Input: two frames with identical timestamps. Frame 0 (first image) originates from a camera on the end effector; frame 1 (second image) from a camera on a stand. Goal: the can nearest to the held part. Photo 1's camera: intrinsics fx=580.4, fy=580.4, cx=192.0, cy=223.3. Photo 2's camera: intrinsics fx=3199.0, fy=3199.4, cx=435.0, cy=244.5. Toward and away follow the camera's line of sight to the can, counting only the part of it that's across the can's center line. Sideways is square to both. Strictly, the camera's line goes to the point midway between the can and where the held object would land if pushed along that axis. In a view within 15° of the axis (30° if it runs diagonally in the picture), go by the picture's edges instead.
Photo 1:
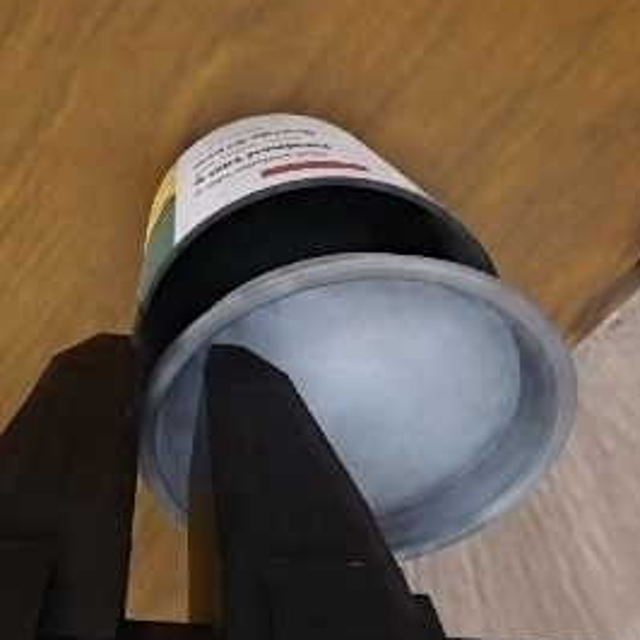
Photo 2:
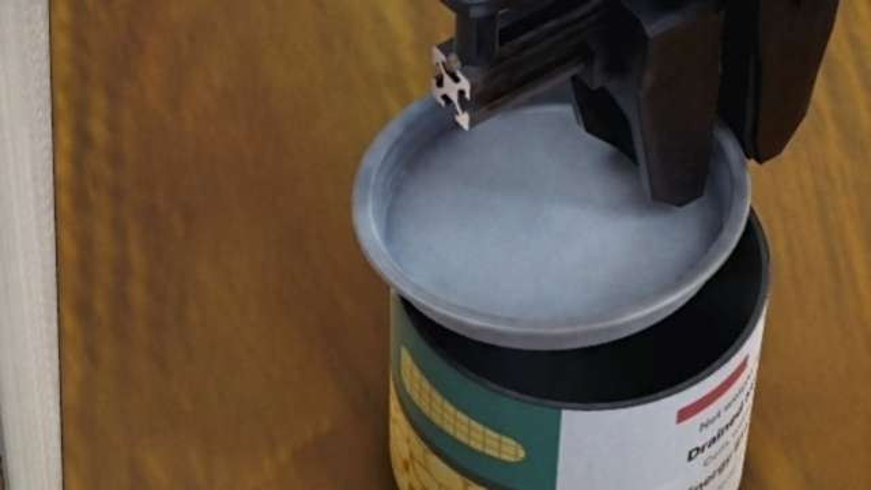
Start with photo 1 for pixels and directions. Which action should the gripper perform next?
Tilt the held part's rear end 3.0 deg right and 7.0 deg toward the camera, pivoting on its leading end. Shift the held part 5.4 mm toward the camera. Then push it straight in.
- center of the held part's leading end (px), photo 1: [339, 403]
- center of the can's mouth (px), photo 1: [318, 356]
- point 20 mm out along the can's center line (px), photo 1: [349, 436]
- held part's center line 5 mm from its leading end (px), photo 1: [346, 426]
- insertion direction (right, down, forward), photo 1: [-0.02, -0.36, 0.93]
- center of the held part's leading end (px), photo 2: [552, 225]
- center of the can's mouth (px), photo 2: [580, 258]
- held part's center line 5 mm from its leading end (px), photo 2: [551, 203]
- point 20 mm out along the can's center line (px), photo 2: [586, 181]
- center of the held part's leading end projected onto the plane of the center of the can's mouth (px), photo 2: [551, 249]
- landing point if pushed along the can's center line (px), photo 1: [329, 379]

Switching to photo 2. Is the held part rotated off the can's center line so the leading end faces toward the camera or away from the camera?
toward

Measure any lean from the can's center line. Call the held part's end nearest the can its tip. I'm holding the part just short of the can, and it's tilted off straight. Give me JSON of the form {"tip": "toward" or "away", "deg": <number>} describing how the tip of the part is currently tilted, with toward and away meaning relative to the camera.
{"tip": "toward", "deg": 5.3}
